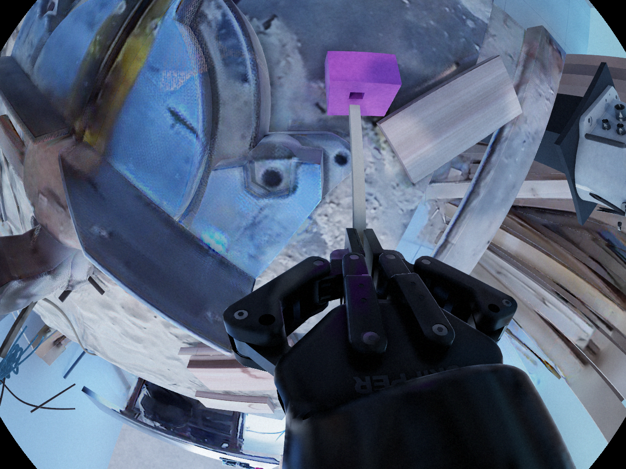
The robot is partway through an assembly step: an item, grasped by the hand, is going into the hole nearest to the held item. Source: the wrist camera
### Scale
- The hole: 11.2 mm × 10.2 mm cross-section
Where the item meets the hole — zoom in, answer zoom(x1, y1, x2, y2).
zoom(300, 70, 400, 170)
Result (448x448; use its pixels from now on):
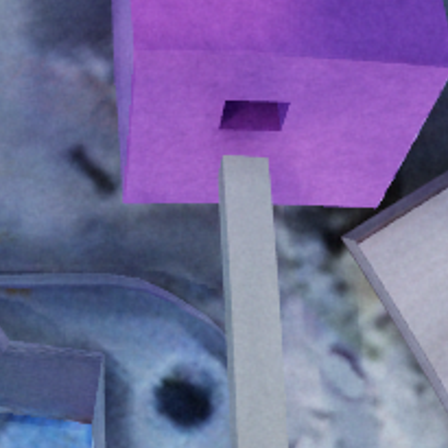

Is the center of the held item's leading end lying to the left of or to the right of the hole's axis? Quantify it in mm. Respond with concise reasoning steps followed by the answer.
Leading end at (242, 167), hole at (253, 115)
Gap along the axis ≈ 7.0 mm
Pushed straight in, it lands at (239, 134)
Its miss has a component of 16.6 px to the left
Scale that way ≈ 5.65 px/mm
Offset = 16.6 / 5.65 = 2.9 mm
So: 2.9 mm left

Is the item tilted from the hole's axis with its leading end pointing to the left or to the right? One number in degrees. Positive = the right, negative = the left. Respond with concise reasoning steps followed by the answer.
Leading end at (242, 167)
50 mm back along its center line: (257, 420)
If it were straight, that would be at (264, 431)
The difference has a component of 5.6 px to the left
At about 6.11 px/mm, that's 5.6 / 6.11 = 0.9 mm
Its rear end leans asin(0.9 / 50) = 1° that way, so its leading end points to the right
So: +1

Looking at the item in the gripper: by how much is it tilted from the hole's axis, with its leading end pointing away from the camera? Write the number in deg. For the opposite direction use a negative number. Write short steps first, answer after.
Leading end at (242, 167)
50 mm back along its center line: (257, 420)
If it were straight, that would be at (264, 431)
The difference has a component of 9.4 px nearer to the camera
At about 1.63 px/mm, that's 9.4 / 1.63 = 5.8 mm
Its rear end leans asin(5.8 / 50) = 7° that way, so its leading end points further from the camera
So: +7

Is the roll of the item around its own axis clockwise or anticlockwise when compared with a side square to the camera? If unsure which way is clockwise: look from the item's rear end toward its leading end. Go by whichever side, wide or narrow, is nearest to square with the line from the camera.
clockwise

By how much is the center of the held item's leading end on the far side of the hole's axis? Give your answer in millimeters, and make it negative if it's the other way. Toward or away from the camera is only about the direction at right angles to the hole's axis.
+6.3

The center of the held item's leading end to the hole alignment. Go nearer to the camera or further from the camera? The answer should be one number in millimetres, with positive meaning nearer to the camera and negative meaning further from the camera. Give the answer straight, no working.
+6.3
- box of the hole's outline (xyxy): [218, 100, 290, 131]
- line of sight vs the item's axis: 55°
